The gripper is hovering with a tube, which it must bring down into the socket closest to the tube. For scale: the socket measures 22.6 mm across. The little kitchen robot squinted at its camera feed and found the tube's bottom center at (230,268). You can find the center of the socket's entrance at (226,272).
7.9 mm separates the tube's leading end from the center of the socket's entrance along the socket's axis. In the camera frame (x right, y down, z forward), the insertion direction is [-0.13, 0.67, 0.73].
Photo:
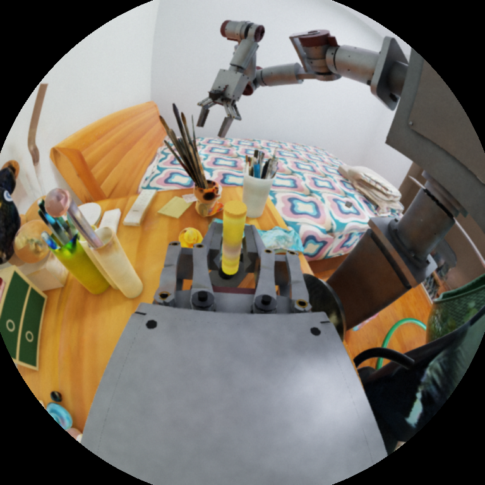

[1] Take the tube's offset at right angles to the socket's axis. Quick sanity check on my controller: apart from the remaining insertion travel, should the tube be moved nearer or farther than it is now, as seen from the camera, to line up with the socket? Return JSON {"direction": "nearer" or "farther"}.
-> {"direction": "nearer"}
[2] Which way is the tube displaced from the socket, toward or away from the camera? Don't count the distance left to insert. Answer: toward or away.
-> away
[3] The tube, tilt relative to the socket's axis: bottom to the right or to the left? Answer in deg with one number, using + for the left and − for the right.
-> -1
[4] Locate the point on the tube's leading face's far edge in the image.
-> (230,261)
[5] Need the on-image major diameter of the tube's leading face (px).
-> 16
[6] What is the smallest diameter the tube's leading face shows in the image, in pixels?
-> 13
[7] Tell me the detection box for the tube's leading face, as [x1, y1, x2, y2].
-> [221, 261, 238, 275]
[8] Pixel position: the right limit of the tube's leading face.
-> (238,268)
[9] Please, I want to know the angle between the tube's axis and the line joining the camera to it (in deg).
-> 33
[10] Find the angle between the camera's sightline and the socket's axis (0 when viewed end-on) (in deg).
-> 33
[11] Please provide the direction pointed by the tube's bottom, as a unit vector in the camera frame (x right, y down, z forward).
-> [-0.10, 0.66, 0.74]
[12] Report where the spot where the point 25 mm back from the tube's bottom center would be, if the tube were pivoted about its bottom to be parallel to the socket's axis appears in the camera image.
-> (231,256)
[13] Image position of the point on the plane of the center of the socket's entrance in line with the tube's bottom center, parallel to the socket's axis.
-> (229,271)
